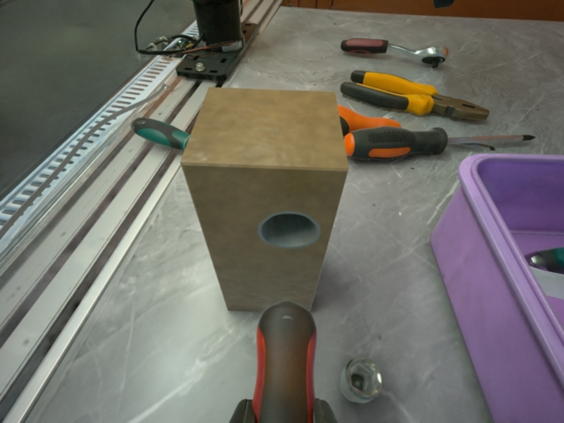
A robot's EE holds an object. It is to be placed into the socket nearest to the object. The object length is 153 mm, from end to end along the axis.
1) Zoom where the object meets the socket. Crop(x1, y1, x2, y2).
crop(100, 123, 400, 423)
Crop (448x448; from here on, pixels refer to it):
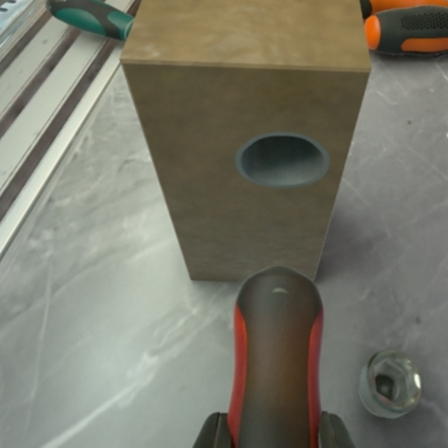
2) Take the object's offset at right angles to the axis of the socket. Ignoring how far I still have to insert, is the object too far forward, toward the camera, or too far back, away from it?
It's too far back.
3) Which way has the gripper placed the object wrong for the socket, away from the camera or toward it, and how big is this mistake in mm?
Away from the camera, 2.5 mm.
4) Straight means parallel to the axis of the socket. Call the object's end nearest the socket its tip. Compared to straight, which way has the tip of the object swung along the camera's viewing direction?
Toward the camera
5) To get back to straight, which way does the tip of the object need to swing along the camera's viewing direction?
Away from the camera
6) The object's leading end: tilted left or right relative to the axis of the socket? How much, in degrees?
right, 1°
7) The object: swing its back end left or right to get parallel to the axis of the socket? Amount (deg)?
right, 1°
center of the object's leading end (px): (280, 269)
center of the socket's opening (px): (282, 162)
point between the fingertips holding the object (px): (273, 443)
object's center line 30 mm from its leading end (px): (274, 423)
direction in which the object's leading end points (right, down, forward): [0.05, -0.88, 0.47]
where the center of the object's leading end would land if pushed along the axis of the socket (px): (281, 167)
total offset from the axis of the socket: 2.5 mm
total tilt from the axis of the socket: 12°
